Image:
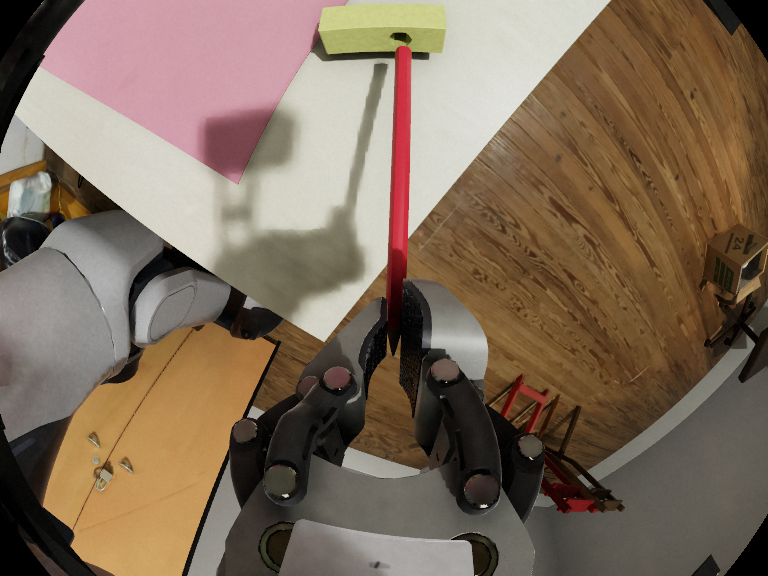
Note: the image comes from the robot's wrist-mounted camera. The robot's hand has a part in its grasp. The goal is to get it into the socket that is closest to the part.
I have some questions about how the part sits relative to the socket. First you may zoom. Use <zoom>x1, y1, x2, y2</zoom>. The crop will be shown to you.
<zoom>350, 0, 450, 100</zoom>
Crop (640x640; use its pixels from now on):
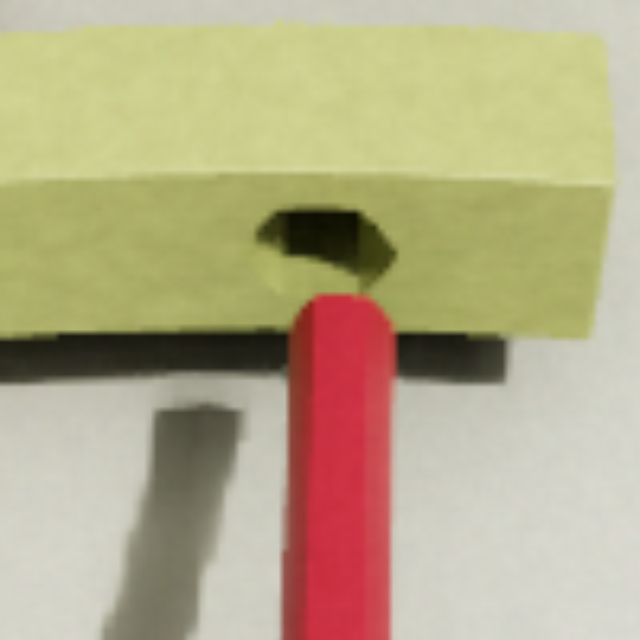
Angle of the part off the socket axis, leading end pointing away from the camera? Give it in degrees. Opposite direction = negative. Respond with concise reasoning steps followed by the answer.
Leading end at [342, 323]
30 mm back along its center line: [336, 592]
If it were straight, that would be at [336, 597]
The difference has a component of 5.6 px closer to the camera
At about 6.55 px/mm, that's 5.6 / 6.55 = 0.9 mm
Its tail end leans asin(0.9 / 30) = 2° that way, so its leading end points farther from the camera
Final answer: 2
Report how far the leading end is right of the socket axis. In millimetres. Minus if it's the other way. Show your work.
Leading end at [342, 323], socket at [319, 253]
Gap along the axis ≈ 10.2 mm
Pushed straight in, it lands at [343, 242]
Its miss has a component of 24.1 px right
Scale that way ≈ 11.65 px/mm
Offset = 24.1 / 11.65 = 2.1 mm
Final answer: 2.1
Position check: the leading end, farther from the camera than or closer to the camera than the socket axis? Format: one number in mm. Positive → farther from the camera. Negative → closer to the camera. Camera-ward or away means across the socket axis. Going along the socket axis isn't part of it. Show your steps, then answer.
Leading end at [342, 323], socket at [319, 253]
Gap along the axis ≈ 10.2 mm
Pushed straight in, it lands at [343, 242]
Its miss has a component of 12.1 px closer to the camera
Scale that way ≈ 7.1 px/mm
Offset = 12.1 / 7.1 = 1.7 mm
Final answer: -1.7
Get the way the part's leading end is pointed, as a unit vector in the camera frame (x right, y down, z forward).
[0.04, -1.00, -0.03]
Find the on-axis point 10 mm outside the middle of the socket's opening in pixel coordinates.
[317, 332]
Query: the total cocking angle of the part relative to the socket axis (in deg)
2
